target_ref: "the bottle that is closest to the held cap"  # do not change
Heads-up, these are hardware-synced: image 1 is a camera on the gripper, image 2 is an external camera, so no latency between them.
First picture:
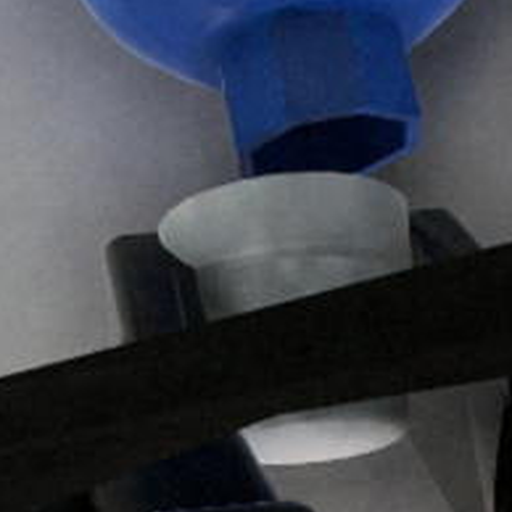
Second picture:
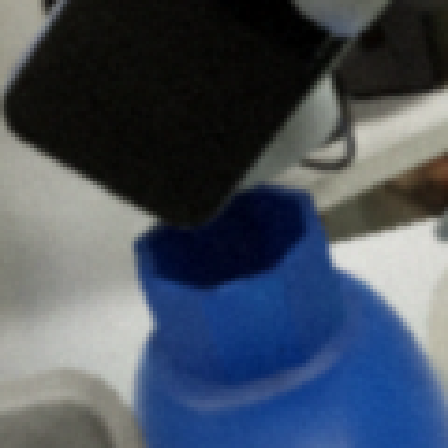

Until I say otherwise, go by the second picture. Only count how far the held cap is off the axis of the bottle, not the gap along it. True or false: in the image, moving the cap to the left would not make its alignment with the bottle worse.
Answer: True
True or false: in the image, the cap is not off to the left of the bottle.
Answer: True
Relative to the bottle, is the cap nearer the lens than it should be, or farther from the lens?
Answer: Farther
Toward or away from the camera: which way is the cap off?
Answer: Away from the camera
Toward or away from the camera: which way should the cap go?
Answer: Toward the camera
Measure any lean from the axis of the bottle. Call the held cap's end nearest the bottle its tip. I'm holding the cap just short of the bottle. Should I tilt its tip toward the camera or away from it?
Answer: Away from the camera.
